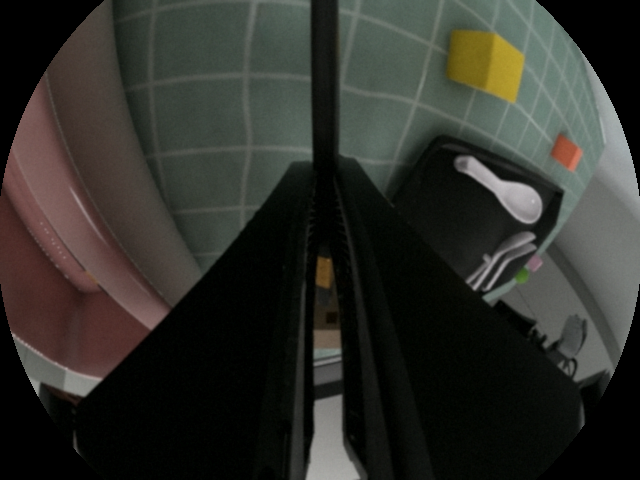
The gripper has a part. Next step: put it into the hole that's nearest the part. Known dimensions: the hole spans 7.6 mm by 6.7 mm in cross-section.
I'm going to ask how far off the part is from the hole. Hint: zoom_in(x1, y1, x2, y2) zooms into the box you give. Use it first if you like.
zoom_in(280, 250, 380, 350)
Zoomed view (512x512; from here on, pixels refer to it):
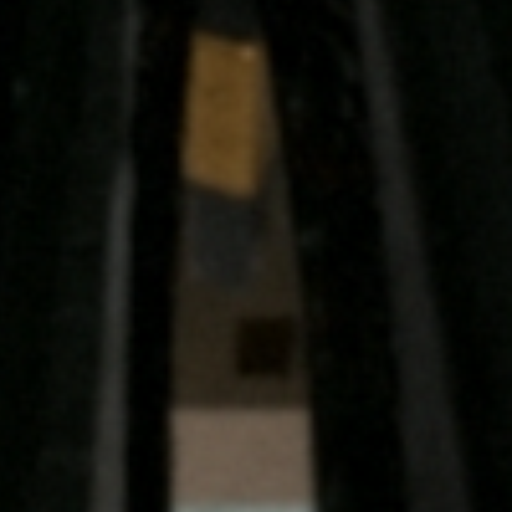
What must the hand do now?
Turn the part 21° counterclockwise, as seen from its rear end. Shift the part 4 mm right. Then guide it straight in.
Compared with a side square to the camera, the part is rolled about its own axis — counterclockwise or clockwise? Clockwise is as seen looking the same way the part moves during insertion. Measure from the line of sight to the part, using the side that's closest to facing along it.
Clockwise
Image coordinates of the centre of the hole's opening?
[266, 348]
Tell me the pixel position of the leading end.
[231, 261]
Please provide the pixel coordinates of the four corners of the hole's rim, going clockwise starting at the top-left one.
[233, 316], [297, 315], [299, 380], [234, 381]
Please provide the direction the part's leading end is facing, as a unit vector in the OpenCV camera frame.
[0.01, 0.69, 0.73]
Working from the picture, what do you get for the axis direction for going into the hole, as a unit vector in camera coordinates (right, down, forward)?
[0.01, 0.71, 0.71]
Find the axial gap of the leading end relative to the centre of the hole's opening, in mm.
18
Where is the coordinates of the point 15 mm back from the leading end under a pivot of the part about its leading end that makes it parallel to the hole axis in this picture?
[233, 170]
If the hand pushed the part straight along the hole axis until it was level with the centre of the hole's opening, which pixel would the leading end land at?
[229, 345]
